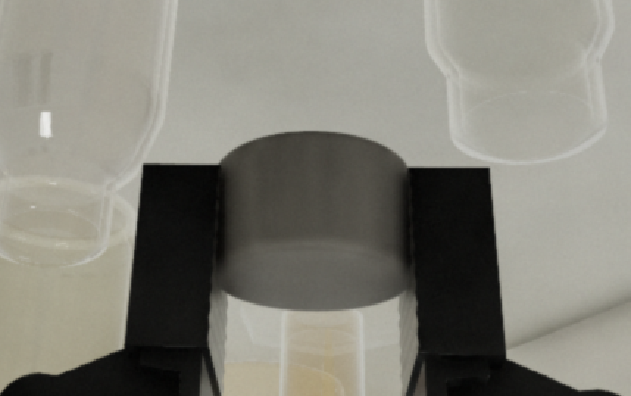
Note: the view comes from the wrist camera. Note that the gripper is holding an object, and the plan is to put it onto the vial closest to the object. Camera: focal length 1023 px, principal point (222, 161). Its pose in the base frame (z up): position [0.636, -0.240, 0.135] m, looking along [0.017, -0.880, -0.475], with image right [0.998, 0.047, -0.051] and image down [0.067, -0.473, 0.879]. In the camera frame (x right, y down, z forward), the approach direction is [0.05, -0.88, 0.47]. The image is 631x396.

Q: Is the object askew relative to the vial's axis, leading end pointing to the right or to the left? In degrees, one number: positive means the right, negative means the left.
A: 0
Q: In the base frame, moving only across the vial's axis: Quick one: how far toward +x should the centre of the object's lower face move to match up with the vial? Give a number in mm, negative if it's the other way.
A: 22.9
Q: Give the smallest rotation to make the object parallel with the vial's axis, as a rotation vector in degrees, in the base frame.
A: [-3, 0, 0]
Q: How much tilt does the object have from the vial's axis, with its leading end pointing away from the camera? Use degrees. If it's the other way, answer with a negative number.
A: -3
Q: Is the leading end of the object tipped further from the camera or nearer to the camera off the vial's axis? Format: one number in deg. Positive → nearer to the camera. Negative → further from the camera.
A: 3
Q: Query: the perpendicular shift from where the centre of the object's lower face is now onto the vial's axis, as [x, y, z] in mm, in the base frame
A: [22.9, 1.8, 0.0]
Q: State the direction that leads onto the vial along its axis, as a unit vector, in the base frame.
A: [0.00, 0.00, -1.00]
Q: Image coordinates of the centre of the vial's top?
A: (529, 140)
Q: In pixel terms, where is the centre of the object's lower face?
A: (311, 172)
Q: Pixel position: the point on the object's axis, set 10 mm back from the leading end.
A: (310, 262)
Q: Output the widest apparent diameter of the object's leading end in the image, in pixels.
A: 194 px
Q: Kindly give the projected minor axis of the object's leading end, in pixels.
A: 82 px
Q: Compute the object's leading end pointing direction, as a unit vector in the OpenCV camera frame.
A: [0.05, -0.90, 0.43]
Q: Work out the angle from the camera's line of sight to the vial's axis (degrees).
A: 61°
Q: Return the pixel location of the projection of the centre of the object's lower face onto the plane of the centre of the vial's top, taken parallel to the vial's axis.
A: (312, 134)
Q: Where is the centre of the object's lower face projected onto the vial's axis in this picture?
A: (533, 179)
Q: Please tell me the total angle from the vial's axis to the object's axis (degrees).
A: 3°
